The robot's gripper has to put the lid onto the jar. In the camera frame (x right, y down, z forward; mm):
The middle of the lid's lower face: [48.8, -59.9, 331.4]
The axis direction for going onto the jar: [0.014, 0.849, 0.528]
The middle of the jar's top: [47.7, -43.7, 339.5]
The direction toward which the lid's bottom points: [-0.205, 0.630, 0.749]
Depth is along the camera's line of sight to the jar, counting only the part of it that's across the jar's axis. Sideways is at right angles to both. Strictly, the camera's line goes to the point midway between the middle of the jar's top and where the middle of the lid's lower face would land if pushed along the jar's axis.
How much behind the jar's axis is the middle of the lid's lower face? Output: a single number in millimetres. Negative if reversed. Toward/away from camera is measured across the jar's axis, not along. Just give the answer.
1.9
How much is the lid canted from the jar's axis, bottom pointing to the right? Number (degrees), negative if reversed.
-15
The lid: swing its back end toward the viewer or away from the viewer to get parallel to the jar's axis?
Away
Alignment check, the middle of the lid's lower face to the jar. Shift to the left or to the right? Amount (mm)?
Left, 1.1 mm
